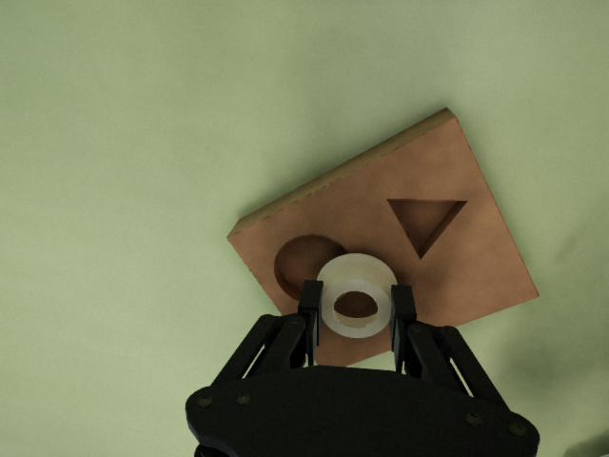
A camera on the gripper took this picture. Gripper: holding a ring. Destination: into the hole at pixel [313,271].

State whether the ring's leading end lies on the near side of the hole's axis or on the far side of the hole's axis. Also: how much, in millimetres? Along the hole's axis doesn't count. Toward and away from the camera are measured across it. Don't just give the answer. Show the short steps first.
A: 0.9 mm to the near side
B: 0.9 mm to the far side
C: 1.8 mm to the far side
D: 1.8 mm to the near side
Leading end at (356, 288), hole at (313, 271)
Gap along the axis ≈ 6.4 mm
Pushed straight in, it lands at (356, 280)
Its miss has a component of 3.4 px to the far side
Scale that way ≈ 1.88 px/mm
Offset = 3.4 / 1.88 = 1.8 mm
=> C
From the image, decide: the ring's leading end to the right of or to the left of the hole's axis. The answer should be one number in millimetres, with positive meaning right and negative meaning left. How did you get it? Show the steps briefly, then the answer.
Leading end at (356, 288), hole at (313, 271)
Gap along the axis ≈ 6.4 mm
Pushed straight in, it lands at (356, 280)
Its miss has a component of 43.6 px right
Scale that way ≈ 2.2 px/mm
Offset = 43.6 / 2.2 = 19.8 mm
=> 19.8
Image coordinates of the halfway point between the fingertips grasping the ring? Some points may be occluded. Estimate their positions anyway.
(355, 302)
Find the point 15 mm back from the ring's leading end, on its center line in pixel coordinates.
(355, 309)
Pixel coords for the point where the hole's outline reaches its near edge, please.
(317, 234)
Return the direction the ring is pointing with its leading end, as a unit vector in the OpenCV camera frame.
[0.13, -0.43, 0.90]
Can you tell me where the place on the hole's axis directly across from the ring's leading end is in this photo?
(312, 278)
